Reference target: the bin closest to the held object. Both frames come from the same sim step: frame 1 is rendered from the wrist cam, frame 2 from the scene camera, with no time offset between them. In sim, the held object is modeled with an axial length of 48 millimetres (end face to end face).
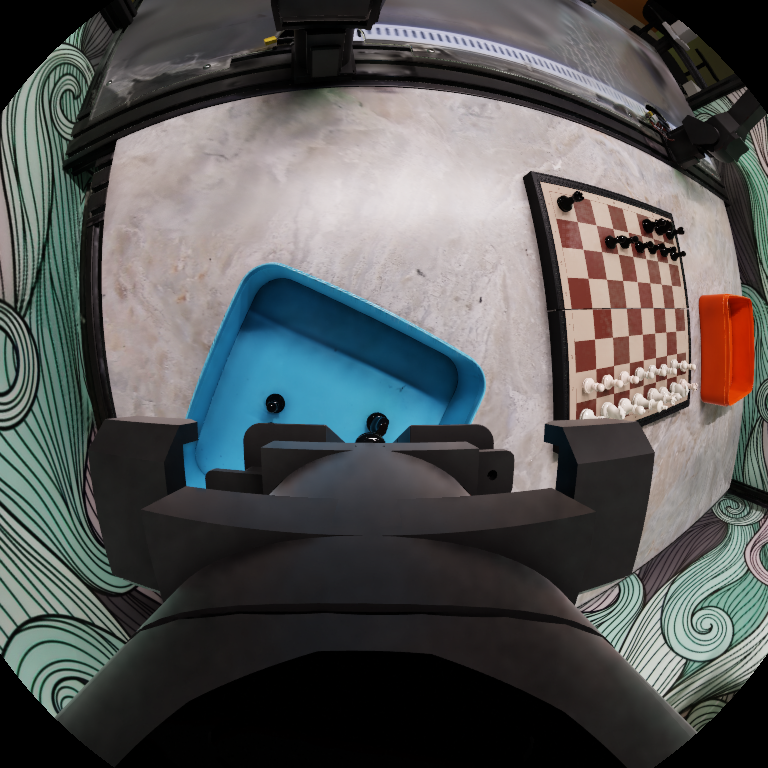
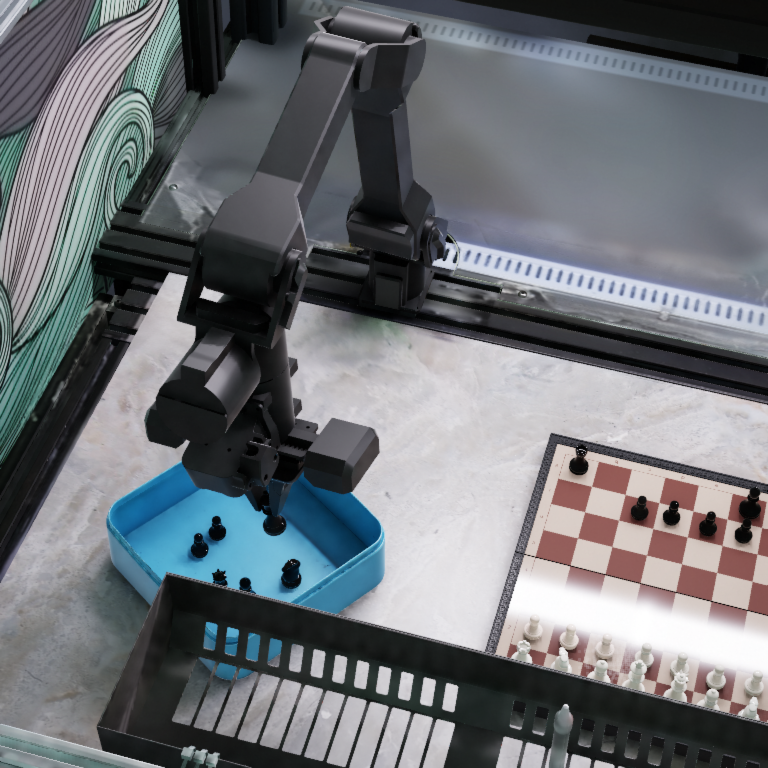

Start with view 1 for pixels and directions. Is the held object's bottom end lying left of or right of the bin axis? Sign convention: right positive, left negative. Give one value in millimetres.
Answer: 29

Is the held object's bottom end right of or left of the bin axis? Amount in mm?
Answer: 29 mm right

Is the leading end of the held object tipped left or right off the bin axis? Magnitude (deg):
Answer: 8 degrees right

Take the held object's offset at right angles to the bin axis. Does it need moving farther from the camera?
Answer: No.

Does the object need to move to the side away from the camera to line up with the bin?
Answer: No
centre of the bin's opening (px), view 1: (321,440)
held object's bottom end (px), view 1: (370,446)
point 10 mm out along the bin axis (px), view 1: (321,444)
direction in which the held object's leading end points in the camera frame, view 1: [-0.03, -0.16, 0.99]
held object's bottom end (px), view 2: (275,527)
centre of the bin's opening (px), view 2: (245,521)
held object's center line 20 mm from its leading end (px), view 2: (271,512)
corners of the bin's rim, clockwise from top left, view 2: (98,512), (264,411), (392,531), (223,646)
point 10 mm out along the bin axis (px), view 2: (244,514)
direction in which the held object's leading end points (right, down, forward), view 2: [0.12, 0.67, 0.73]
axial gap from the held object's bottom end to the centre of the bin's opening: 11 mm
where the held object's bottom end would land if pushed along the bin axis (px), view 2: (275,535)
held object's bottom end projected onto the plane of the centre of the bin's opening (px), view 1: (367,441)

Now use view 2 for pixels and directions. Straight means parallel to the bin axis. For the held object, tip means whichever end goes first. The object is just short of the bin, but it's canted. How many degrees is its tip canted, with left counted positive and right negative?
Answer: -8°
